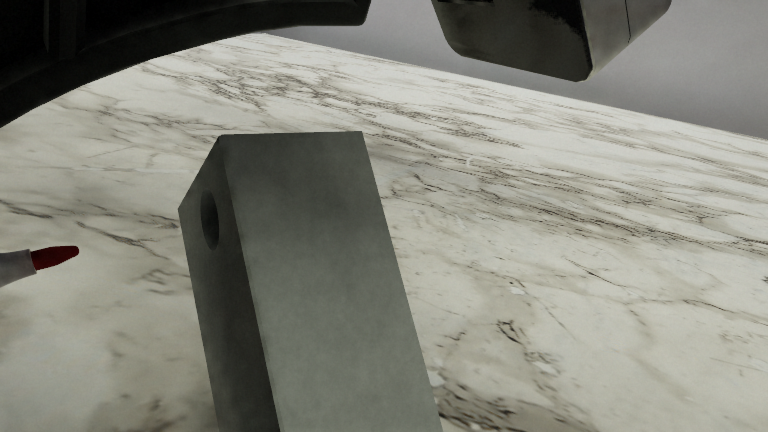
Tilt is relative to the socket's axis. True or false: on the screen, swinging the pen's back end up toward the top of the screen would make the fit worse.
False
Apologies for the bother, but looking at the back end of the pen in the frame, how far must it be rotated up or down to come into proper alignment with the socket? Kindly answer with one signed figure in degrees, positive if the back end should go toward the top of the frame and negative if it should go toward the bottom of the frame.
+8°
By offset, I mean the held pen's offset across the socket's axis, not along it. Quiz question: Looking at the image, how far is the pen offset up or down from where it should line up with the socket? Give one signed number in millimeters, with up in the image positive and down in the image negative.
-2.8 mm
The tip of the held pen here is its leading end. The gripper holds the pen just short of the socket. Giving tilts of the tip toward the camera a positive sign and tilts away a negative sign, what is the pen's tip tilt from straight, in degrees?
+5°
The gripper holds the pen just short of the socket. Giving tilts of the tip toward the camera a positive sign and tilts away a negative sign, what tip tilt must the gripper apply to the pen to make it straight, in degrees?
-5°
